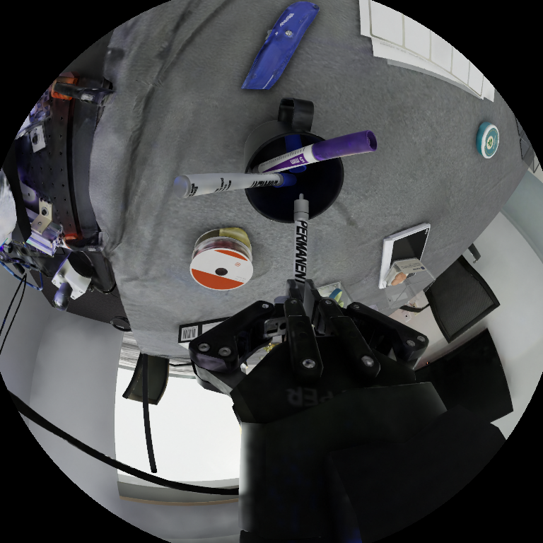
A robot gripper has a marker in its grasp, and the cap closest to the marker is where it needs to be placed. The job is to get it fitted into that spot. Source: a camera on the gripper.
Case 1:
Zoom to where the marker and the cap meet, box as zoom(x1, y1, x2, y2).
zoom(250, 150, 360, 260)
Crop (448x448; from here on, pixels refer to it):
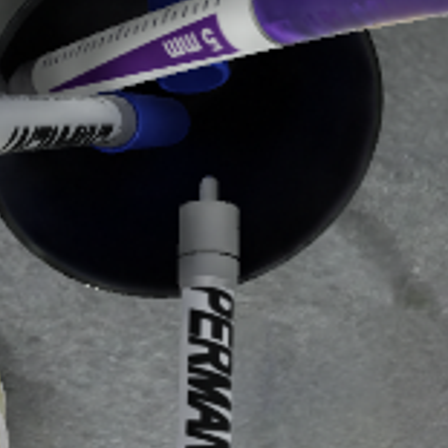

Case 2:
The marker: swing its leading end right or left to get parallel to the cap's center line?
Left

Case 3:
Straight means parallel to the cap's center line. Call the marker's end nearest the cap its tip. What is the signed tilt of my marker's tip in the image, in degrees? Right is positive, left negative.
7°

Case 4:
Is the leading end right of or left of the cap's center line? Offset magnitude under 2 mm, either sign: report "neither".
neither
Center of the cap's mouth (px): (193, 78)
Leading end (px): (209, 176)
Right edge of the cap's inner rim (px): (224, 74)
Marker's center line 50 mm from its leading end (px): (205, 399)
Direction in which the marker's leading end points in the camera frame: [0.04, -1.00, -0.03]
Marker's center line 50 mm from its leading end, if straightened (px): (235, 399)
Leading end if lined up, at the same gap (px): (208, 179)
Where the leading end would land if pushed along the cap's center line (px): (194, 74)
